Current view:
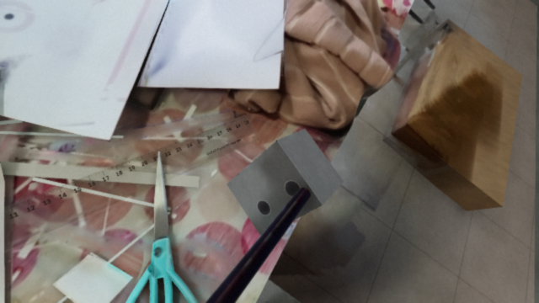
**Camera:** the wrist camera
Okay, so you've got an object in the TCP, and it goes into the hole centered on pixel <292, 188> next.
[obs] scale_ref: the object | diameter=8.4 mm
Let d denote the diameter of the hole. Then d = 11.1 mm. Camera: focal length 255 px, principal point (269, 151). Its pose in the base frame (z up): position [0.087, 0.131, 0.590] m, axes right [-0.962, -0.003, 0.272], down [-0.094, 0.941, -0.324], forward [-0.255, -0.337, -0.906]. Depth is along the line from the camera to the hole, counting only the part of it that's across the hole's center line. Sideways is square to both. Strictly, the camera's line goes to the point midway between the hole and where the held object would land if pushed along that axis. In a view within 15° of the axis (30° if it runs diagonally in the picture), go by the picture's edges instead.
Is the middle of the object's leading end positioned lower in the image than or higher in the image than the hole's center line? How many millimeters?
lower, 7 mm
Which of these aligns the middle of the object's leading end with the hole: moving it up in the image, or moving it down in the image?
up
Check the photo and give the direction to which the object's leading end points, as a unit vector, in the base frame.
[-0.63, -0.60, -0.48]
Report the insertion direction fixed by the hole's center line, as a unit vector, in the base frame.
[-0.70, -0.51, -0.50]
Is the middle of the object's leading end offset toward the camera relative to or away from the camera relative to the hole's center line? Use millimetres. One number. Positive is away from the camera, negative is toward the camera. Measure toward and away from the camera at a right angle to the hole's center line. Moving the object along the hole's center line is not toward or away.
-9
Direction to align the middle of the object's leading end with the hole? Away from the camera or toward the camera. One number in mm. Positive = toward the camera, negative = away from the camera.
-9
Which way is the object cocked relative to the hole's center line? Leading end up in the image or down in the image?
up
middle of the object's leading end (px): (304, 193)
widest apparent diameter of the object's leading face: 14 px
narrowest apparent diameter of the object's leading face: 11 px
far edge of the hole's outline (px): (287, 193)
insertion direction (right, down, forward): [0.54, -0.25, 0.80]
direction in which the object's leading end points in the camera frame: [0.48, -0.35, 0.80]
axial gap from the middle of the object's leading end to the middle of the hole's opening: 5 mm
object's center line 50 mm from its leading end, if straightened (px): (256, 235)
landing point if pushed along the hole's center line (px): (307, 190)
